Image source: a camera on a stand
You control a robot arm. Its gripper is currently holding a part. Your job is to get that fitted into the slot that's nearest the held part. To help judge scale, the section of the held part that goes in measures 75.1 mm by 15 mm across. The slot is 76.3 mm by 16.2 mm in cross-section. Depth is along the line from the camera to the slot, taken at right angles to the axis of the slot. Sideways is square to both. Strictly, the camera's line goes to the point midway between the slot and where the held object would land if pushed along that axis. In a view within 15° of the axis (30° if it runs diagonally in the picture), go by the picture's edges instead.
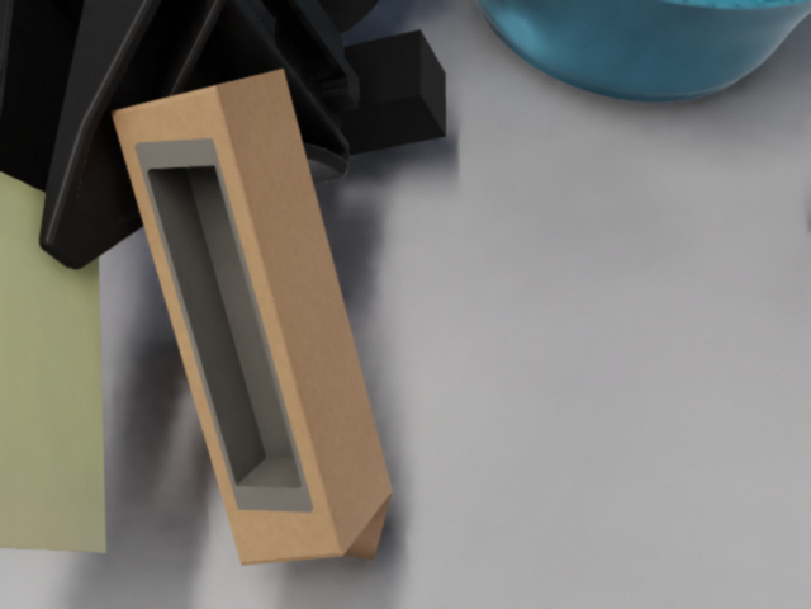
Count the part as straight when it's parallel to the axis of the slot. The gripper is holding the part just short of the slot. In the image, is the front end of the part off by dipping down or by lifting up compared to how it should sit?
down
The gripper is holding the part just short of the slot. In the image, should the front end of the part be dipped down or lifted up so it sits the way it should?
up
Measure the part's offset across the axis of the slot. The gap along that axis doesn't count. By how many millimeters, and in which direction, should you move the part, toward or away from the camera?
28 mm toward the camera
